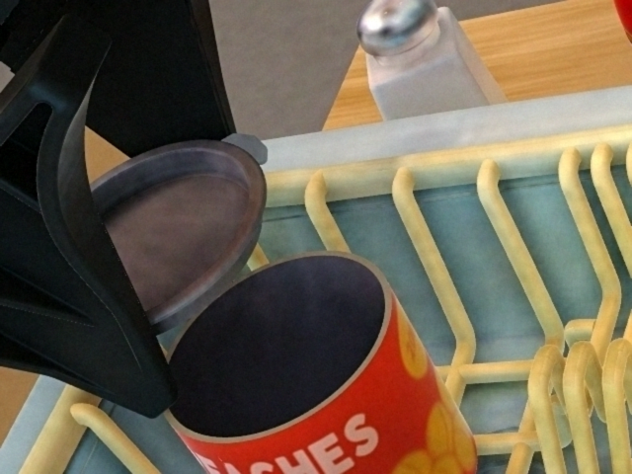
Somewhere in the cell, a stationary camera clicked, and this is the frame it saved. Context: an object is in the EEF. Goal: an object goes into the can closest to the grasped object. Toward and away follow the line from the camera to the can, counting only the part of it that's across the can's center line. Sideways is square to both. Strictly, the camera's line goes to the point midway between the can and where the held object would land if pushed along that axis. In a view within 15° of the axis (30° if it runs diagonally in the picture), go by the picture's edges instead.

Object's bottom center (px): x=156, y=257
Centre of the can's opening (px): x=273, y=343
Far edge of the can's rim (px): x=233, y=285
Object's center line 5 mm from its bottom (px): x=147, y=243
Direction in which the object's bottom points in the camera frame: [0.42, 0.69, 0.60]
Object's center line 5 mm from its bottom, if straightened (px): x=147, y=242
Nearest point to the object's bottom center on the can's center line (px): x=237, y=287
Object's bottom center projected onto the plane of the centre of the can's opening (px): x=193, y=311
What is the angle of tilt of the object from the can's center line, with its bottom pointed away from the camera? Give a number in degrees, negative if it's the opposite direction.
2
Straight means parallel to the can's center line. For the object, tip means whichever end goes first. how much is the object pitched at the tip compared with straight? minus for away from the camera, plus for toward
-2°
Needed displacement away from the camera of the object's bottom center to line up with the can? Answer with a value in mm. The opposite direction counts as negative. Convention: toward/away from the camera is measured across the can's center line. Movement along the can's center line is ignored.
-30.0
